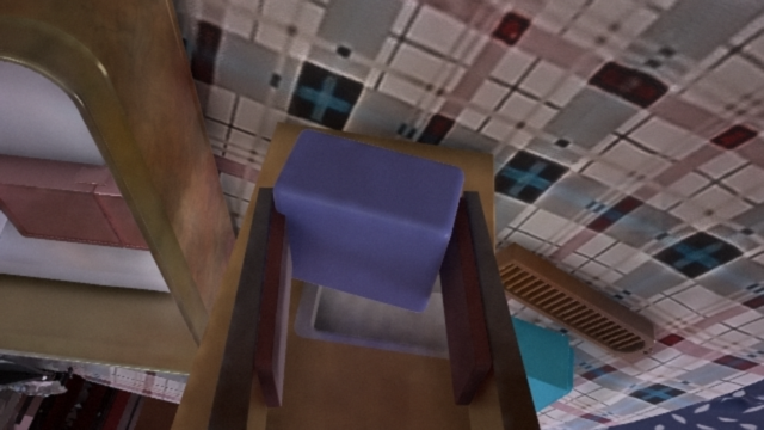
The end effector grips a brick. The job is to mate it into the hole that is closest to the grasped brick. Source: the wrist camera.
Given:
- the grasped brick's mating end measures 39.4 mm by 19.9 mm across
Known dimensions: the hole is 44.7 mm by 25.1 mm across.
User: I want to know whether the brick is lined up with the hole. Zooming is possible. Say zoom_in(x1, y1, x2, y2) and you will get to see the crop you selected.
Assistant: zoom_in(160, 20, 570, 430)
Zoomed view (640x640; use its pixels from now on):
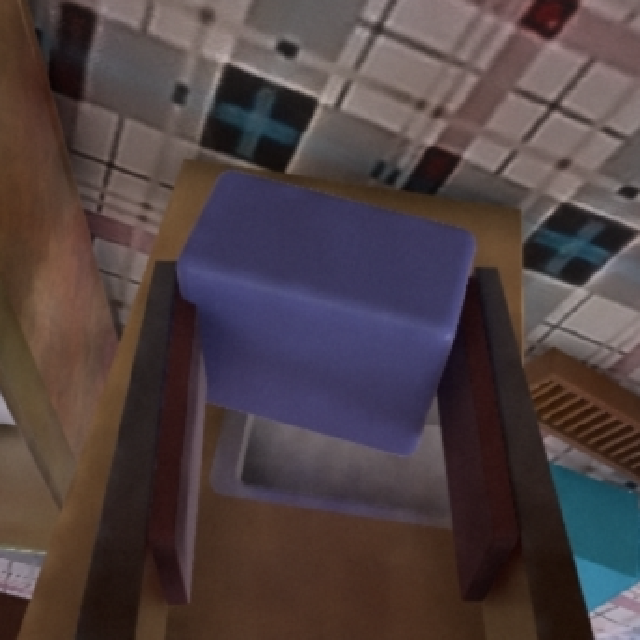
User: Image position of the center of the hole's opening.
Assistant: (359, 441)
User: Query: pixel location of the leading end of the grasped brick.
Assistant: (317, 384)
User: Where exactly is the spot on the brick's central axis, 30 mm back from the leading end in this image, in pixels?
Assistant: (327, 286)
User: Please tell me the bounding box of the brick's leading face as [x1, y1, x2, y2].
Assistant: [194, 313, 435, 463]
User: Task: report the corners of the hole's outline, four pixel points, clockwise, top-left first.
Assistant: (257, 370), (475, 403), (471, 519), (233, 483)
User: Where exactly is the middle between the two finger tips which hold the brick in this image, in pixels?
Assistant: (325, 318)
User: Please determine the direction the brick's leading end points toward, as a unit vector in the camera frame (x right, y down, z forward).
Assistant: [-0.07, 0.56, 0.82]
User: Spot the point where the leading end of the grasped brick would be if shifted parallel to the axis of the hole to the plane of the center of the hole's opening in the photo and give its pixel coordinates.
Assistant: (311, 434)
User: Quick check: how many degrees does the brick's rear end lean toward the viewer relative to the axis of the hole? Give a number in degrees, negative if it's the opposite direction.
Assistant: 3
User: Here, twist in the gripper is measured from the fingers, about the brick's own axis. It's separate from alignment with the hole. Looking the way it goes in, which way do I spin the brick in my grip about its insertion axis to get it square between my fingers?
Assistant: Counterclockwise
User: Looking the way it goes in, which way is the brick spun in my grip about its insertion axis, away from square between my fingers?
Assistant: Clockwise
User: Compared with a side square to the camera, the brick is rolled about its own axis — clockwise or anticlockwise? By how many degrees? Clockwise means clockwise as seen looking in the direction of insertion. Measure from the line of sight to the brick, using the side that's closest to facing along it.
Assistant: Clockwise, 11°
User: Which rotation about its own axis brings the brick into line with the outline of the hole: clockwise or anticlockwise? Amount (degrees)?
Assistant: Anticlockwise, 8°
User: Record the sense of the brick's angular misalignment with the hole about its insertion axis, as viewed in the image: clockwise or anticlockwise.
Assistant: clockwise
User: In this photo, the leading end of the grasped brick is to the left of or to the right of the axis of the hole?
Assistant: Left
